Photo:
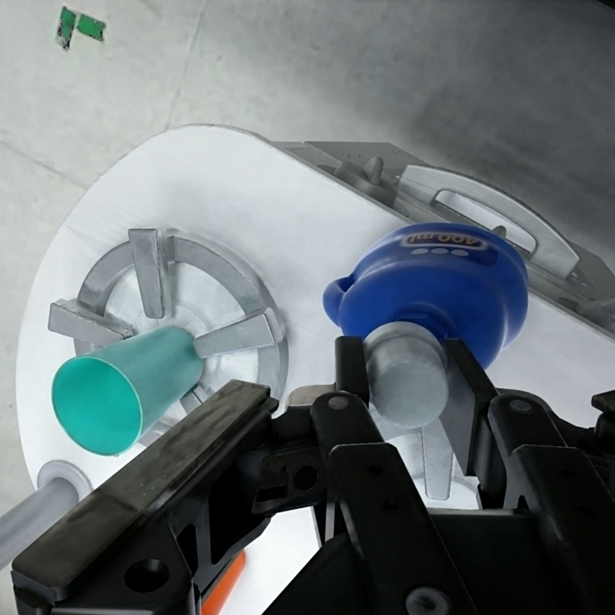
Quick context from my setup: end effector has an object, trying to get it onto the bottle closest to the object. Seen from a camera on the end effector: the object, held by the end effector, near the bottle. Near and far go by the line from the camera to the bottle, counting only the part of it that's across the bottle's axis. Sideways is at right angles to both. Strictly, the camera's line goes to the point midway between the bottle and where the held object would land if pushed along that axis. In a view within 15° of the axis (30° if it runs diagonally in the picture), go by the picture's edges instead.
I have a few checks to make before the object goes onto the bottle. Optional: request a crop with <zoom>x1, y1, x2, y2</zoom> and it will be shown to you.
<zoom>320, 290, 490, 460</zoom>
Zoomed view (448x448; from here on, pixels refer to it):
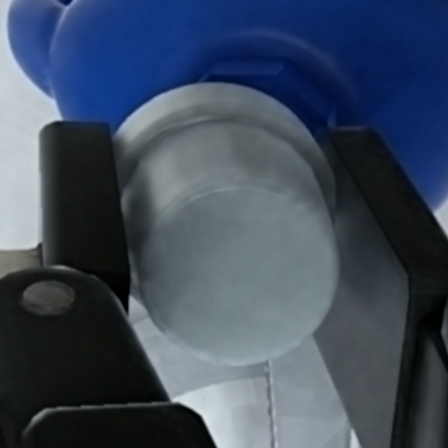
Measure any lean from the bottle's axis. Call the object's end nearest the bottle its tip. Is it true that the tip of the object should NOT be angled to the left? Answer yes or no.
yes
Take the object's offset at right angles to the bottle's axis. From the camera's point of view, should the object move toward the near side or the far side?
Toward the near side.
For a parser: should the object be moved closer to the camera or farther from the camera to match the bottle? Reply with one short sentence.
It should be moved closer to the camera.
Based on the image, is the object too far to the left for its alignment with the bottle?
Yes
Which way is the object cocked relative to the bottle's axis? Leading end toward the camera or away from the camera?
Away
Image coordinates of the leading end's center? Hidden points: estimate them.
(209, 192)
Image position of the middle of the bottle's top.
(247, 151)
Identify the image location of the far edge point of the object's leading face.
(165, 292)
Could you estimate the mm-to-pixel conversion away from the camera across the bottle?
8.1
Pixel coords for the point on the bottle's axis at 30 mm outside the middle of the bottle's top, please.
(202, 247)
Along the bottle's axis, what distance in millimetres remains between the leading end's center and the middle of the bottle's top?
12.9 mm
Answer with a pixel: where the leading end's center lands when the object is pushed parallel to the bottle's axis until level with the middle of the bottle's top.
(228, 155)
